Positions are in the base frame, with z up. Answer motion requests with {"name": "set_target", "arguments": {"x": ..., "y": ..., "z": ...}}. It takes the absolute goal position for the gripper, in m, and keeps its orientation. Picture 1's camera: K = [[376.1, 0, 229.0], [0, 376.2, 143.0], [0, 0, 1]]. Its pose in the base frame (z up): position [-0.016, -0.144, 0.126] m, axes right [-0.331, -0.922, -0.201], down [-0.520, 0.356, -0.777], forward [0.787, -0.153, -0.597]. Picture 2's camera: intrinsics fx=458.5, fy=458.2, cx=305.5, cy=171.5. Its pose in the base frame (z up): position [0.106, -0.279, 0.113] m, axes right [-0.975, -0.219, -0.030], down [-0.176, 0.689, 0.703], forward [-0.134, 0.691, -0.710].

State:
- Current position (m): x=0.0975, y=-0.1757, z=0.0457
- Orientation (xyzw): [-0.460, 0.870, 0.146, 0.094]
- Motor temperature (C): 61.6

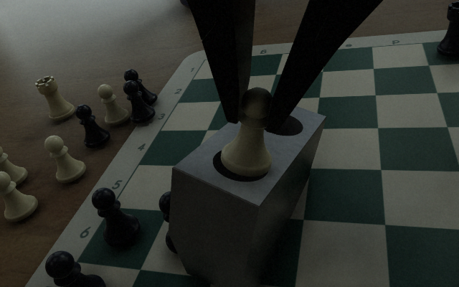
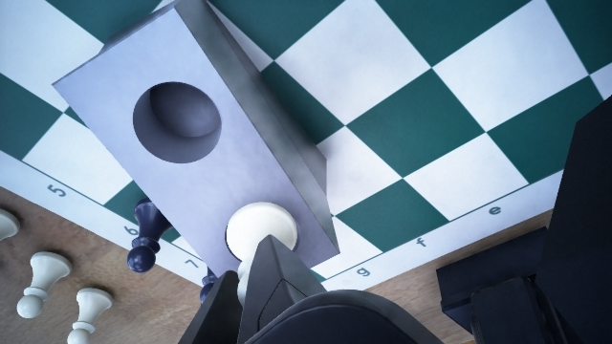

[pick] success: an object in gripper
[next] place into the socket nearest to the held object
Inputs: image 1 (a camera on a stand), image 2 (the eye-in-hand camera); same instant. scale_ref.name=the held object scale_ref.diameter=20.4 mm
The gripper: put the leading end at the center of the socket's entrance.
{"name": "set_target", "arguments": {"x": 0.0969, "y": -0.1735, "z": 0.0464}}
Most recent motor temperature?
61.6 C
